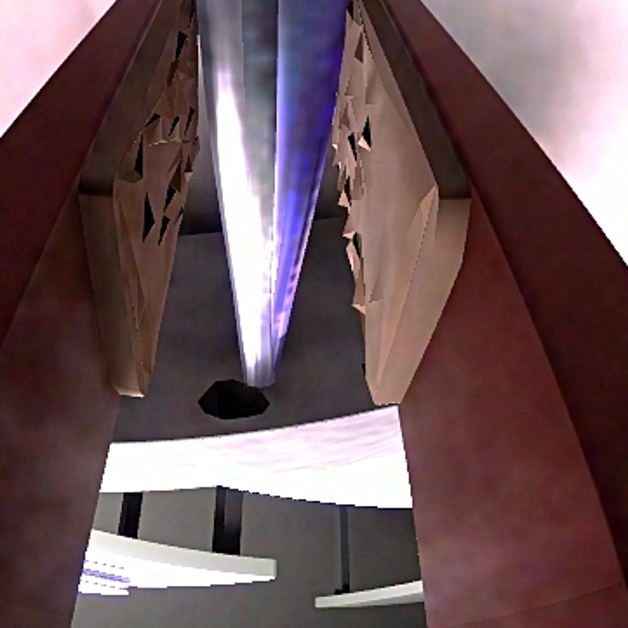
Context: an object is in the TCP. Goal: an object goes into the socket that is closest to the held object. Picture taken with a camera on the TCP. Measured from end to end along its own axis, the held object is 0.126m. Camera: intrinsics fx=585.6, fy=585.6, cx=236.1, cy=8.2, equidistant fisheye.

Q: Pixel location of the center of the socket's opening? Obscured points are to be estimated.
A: [233, 398]
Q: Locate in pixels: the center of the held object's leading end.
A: [259, 381]
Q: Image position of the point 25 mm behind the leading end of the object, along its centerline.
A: [262, 307]
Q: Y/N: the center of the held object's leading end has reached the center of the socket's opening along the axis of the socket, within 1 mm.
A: Yes
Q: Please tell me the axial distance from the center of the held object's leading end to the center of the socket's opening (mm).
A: 0 mm
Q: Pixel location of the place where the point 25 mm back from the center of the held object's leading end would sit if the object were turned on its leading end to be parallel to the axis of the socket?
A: [262, 316]
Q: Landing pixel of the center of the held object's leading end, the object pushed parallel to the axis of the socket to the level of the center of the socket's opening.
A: [259, 381]
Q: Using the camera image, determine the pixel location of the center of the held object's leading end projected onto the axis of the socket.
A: [232, 398]
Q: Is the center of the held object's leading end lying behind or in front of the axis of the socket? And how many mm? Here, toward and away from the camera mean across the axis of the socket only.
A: Behind, 4 mm
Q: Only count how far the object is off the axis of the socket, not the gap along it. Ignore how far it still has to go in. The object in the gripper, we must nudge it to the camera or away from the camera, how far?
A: To the camera, 4 mm.
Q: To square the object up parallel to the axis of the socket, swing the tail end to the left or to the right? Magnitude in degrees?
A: 0°
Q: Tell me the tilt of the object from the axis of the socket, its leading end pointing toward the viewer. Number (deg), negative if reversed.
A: 4
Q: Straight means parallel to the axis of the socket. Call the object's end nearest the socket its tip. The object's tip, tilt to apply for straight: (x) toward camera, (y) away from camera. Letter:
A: y
